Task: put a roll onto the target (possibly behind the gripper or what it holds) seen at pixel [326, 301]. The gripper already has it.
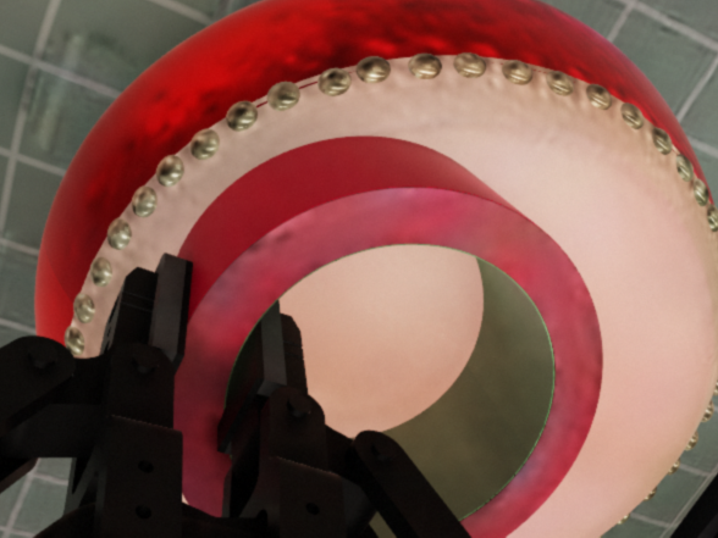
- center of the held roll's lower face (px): [353, 318]
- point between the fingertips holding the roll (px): [205, 318]
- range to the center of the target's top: 25.4 cm
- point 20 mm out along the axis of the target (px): [334, 340]
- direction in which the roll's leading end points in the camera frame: [-0.19, -0.35, 0.92]
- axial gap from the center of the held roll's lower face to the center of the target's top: 9.9 mm
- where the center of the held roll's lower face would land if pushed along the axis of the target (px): [348, 299]
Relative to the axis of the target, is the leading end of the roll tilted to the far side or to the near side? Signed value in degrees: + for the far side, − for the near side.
6
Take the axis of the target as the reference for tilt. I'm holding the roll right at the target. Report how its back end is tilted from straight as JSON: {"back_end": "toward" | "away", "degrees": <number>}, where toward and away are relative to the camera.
{"back_end": "toward", "degrees": 6}
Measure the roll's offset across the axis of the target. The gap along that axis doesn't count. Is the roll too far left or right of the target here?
right
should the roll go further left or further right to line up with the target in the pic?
further left
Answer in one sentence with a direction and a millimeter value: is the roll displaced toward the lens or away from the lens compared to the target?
It is displaced 1.2 mm away from the lens.
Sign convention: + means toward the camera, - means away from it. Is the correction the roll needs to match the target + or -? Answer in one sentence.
The correction is +.
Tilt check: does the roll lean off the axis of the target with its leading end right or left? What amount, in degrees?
5° left
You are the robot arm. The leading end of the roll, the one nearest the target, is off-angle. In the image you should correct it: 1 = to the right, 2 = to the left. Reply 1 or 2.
1
